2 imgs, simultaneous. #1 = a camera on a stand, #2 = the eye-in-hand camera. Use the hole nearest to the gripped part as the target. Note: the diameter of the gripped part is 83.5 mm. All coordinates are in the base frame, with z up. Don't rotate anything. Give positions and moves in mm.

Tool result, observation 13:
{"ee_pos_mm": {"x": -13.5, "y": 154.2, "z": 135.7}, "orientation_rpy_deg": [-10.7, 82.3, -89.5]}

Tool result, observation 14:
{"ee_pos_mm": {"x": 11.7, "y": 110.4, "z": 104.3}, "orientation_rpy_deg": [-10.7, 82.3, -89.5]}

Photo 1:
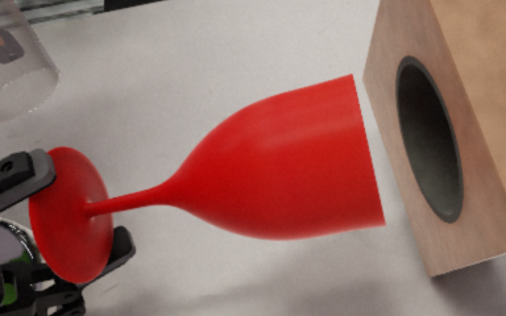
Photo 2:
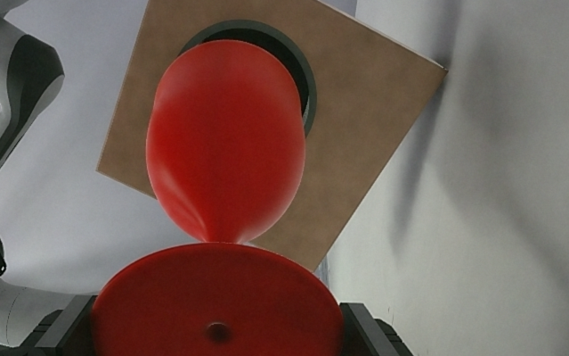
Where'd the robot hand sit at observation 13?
{"x": -13.5, "y": 154.2, "z": 135.7}
